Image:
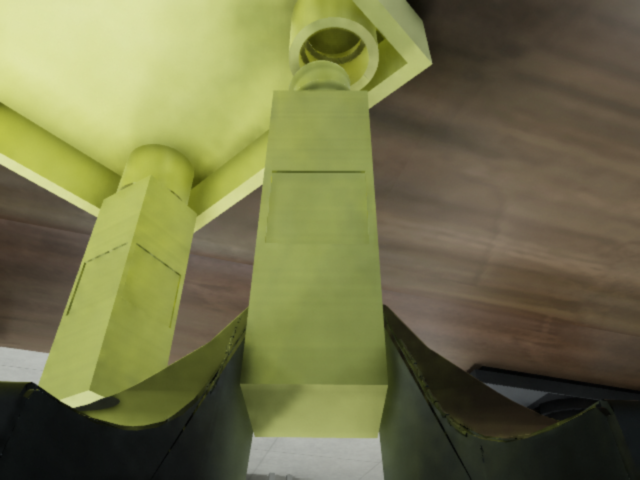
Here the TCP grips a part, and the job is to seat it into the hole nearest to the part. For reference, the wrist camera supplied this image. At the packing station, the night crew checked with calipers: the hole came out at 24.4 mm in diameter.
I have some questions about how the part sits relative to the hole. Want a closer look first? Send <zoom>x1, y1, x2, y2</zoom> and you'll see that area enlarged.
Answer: <zoom>220, 0, 490, 270</zoom>
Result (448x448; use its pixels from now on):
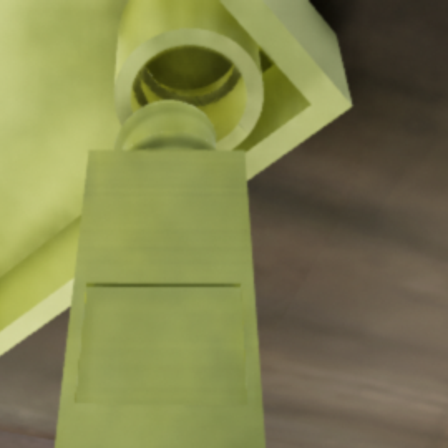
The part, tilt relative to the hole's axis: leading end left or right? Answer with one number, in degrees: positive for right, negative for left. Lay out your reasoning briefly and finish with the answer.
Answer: Leading end at [169, 138]
50 mm back along its center line: [166, 296]
If it were straight, that would be at [169, 296]
The difference has a component of 2.8 px left
At about 5.39 px/mm, that's 2.8 / 5.39 = 0.5 mm
Its tail end leans asin(0.5 / 50) = 1° that way, so its leading end points right
=> 1
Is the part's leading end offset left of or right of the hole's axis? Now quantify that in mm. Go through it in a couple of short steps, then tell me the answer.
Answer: Leading end at [169, 138], hole at [188, 99]
Gap along the axis ≈ 0.8 mm
Pushed straight in, it lands at [169, 136]
Its miss has a component of 19.6 px left
Scale that way ≈ 4.6 px/mm
Offset = 19.6 / 4.6 = 4.3 mm
=> left, 4.3 mm
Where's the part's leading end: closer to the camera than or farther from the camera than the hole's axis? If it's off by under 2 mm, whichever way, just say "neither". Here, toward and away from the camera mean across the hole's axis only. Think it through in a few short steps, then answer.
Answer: Leading end at [169, 138], hole at [188, 99]
Gap along the axis ≈ 0.8 mm
Pushed straight in, it lands at [169, 136]
Its miss has a component of 36.6 px farther from the camera
Scale that way ≈ 4.04 px/mm
Offset = 36.6 / 4.04 = 9.1 mm
=> farther
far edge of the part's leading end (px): [170, 177]
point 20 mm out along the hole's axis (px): [189, 155]
